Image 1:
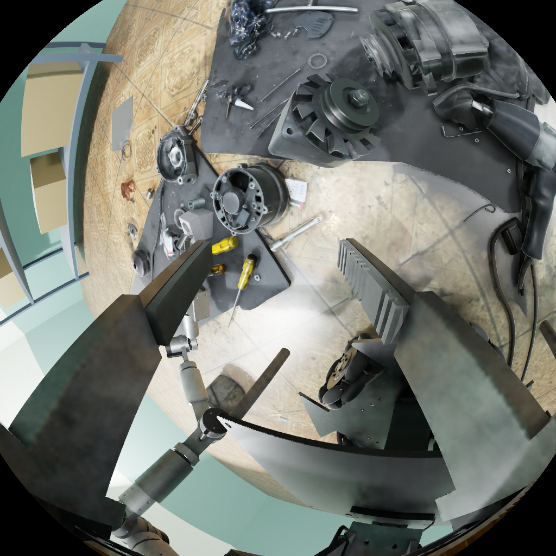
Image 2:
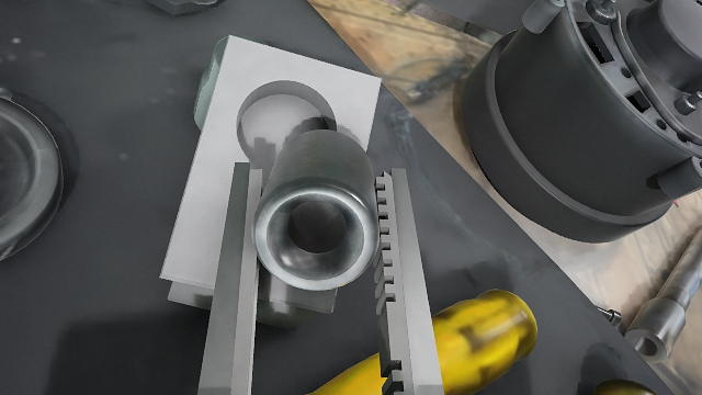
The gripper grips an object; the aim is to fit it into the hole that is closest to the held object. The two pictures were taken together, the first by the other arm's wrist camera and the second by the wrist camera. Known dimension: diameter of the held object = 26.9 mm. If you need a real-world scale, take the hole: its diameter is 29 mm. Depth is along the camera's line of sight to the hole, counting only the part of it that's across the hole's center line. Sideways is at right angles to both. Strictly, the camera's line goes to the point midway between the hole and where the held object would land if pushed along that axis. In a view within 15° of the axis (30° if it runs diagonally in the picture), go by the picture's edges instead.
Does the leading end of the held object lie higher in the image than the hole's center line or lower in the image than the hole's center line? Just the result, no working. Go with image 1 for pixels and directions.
Lower

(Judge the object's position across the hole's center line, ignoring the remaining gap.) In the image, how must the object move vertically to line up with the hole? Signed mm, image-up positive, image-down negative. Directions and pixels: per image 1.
+18.8 mm

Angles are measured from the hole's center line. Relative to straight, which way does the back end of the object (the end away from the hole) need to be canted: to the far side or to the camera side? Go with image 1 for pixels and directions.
Camera side

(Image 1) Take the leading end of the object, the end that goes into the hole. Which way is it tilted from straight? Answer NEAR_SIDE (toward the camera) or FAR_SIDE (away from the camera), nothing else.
NEAR_SIDE

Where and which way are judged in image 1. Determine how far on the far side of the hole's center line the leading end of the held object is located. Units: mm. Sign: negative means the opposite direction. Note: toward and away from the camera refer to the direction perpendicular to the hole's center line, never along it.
-2.0

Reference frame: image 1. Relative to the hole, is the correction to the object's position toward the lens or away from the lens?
Away from the lens

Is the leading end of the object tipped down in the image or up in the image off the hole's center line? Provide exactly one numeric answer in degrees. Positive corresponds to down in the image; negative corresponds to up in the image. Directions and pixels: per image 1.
-26.8

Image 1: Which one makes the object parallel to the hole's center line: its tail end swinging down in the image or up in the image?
Up
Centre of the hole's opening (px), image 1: (185, 227)
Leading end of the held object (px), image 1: (187, 235)
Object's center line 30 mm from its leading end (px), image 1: (181, 246)
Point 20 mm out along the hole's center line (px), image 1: (179, 231)
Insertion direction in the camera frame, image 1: [0.61, -0.61, 0.51]
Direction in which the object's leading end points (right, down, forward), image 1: [0.52, -0.85, -0.04]
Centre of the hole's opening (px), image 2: (287, 127)
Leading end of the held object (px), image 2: (323, 178)
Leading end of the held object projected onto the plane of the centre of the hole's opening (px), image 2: (318, 185)
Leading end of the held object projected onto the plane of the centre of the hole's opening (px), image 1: (190, 233)
